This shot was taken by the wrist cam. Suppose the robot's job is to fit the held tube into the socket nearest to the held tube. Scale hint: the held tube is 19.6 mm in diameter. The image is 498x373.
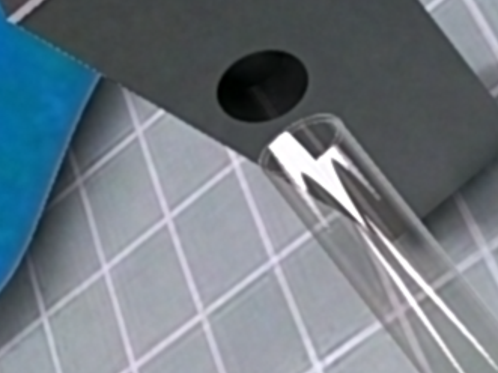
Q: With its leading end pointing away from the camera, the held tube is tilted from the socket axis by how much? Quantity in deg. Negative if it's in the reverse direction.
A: -14
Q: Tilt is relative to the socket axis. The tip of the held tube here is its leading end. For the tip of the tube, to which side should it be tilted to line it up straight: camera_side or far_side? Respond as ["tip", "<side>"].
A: ["tip", "far_side"]
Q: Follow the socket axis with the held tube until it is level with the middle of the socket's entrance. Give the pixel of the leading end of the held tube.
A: (256, 78)
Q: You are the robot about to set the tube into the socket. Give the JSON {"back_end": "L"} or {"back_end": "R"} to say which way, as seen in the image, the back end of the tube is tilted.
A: {"back_end": "R"}
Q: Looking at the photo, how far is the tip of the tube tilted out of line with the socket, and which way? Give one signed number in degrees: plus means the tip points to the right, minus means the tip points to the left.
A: -4°
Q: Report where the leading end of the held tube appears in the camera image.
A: (301, 144)
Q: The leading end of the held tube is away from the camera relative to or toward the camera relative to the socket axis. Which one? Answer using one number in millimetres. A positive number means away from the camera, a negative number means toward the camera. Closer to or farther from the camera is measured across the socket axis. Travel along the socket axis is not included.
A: -3
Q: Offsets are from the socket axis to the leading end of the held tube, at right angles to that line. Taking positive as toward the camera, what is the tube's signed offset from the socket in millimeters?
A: +3 mm
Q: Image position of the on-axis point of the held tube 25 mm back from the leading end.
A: (371, 234)
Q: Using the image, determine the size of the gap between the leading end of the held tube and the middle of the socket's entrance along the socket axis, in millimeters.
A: 22
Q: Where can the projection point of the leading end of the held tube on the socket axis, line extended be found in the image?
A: (308, 153)
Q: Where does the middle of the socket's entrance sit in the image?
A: (264, 87)
